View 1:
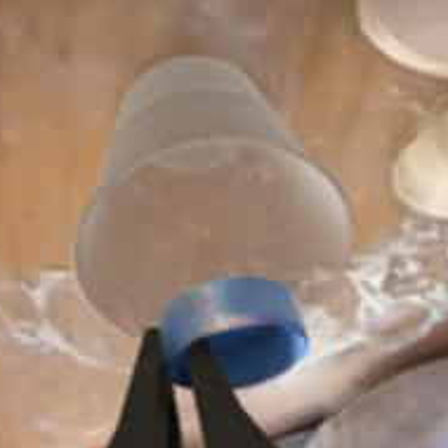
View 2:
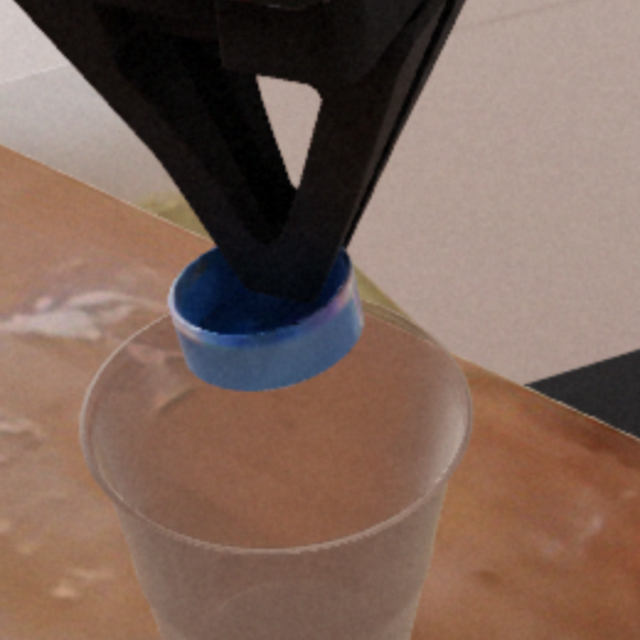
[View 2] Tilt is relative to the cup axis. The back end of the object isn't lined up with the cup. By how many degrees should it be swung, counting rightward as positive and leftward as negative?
+9.6°
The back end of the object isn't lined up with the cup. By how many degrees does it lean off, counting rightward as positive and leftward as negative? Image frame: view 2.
-9.6°
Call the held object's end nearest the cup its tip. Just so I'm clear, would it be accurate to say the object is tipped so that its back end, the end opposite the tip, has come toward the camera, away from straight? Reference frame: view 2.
No
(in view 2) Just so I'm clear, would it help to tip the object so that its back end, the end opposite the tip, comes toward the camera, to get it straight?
Yes
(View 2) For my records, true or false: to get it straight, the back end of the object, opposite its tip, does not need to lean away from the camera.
True
